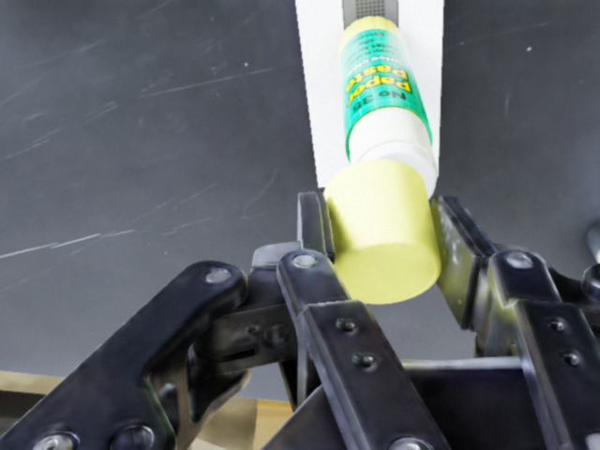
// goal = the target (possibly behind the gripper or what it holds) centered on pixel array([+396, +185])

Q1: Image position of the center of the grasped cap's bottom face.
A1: (374, 195)
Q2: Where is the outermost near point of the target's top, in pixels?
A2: (391, 151)
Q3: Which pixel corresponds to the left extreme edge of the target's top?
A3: (356, 192)
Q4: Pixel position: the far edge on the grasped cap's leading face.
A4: (379, 227)
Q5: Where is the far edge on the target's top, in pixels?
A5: (400, 216)
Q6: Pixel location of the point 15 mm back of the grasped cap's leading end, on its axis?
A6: (379, 234)
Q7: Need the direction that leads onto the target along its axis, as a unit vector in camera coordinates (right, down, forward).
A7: [0.02, -0.62, 0.78]
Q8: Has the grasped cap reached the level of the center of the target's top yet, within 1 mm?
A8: No
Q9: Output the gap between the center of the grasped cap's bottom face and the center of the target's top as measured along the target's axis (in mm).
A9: 8
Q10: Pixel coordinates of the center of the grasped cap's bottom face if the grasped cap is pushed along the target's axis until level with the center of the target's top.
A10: (372, 180)
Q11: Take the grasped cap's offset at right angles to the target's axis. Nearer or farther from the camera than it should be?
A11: nearer
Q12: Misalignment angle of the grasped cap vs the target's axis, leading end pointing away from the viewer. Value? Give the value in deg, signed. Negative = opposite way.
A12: -12
